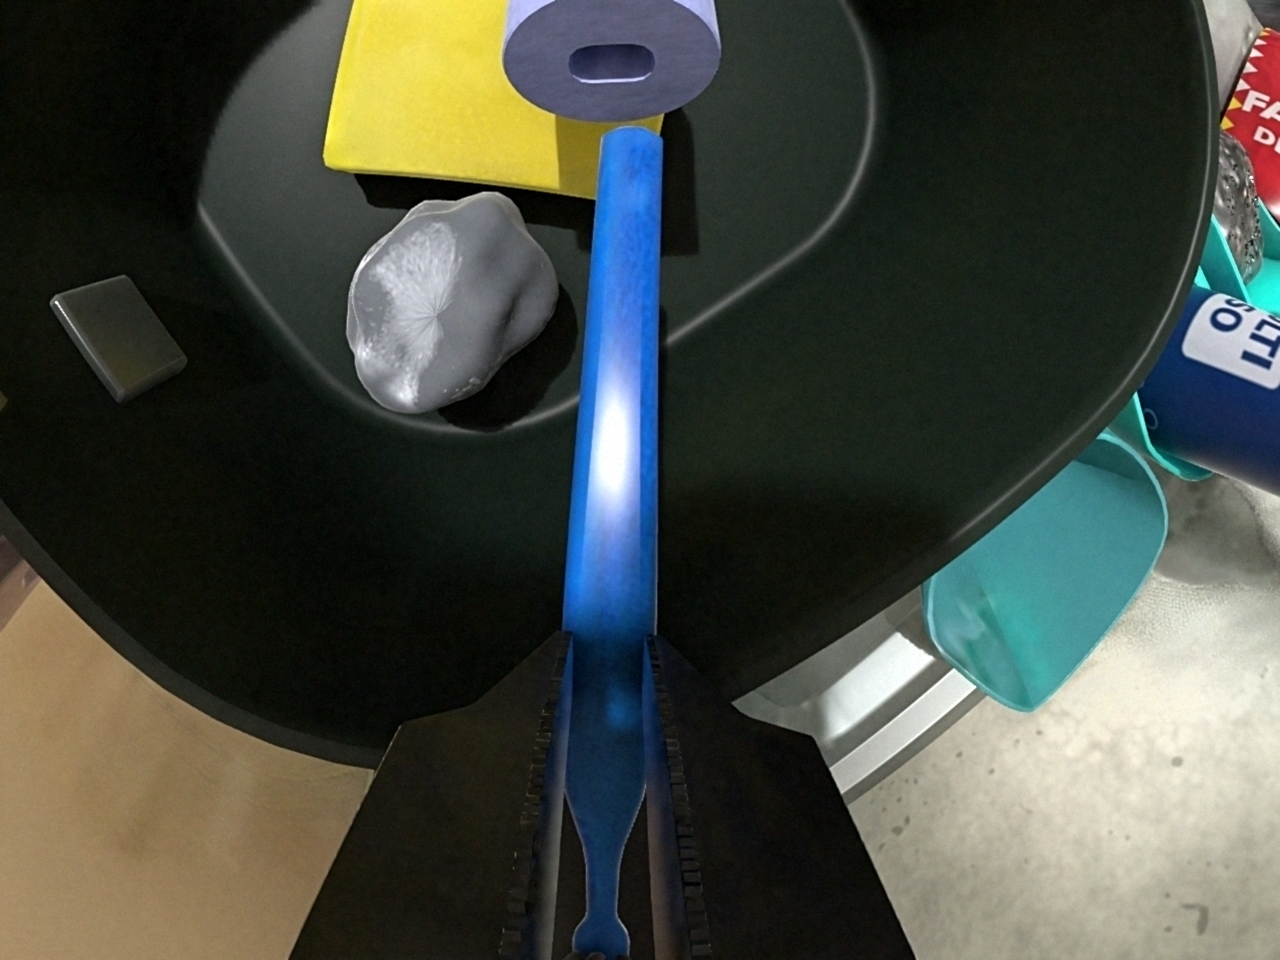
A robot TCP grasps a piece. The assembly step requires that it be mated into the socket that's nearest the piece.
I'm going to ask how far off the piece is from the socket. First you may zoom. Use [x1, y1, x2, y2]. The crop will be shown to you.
[480, 0, 880, 400]
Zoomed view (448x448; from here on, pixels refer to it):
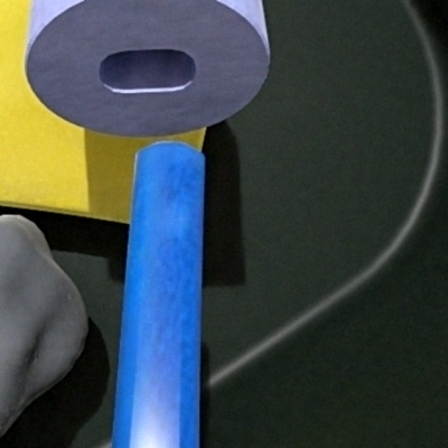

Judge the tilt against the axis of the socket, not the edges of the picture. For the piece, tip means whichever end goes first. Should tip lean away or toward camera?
away

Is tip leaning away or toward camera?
toward

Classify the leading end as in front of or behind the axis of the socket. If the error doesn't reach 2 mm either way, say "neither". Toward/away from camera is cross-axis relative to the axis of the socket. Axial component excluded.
neither

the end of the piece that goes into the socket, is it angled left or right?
right

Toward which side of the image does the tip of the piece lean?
Right

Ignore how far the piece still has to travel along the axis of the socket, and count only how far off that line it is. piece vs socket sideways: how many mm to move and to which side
2.8 mm, left

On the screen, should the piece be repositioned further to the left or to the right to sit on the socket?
It should be repositioned further to the left.

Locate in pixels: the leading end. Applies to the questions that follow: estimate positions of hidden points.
[170, 148]

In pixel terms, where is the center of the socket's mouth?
[147, 71]

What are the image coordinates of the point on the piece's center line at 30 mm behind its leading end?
[160, 364]

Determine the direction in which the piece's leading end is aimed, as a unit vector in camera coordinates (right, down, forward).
[0.04, -1.00, -0.04]

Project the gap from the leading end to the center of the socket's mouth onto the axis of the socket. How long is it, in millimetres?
13.8 mm

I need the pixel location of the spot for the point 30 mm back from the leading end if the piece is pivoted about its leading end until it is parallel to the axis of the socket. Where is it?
[179, 359]

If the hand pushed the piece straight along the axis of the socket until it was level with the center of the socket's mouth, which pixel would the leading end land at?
[167, 73]

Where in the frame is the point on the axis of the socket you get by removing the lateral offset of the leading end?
[149, 146]
